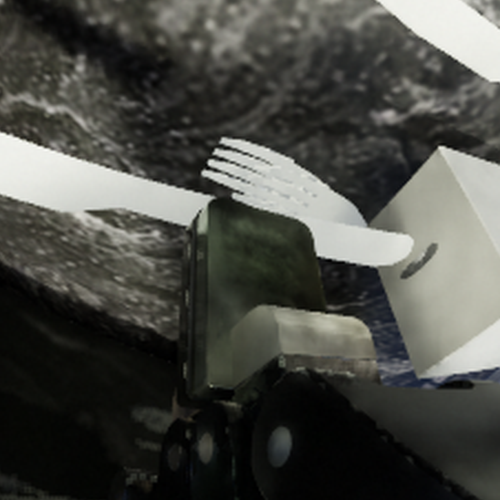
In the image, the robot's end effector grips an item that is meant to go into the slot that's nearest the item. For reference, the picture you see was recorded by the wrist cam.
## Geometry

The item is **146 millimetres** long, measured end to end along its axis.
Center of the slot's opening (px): (419, 262)
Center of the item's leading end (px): (406, 253)
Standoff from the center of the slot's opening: 2.8 mm
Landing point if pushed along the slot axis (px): (414, 254)
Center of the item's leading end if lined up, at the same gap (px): (411, 261)

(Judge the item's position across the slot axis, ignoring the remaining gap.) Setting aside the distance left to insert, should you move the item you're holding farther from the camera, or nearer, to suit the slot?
Nearer

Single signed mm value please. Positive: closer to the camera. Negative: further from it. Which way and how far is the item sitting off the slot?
-2.2

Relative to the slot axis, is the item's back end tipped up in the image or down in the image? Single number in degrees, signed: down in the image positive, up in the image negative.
-0.4

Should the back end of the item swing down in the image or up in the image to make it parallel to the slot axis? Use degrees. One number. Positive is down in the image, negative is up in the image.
+0.4
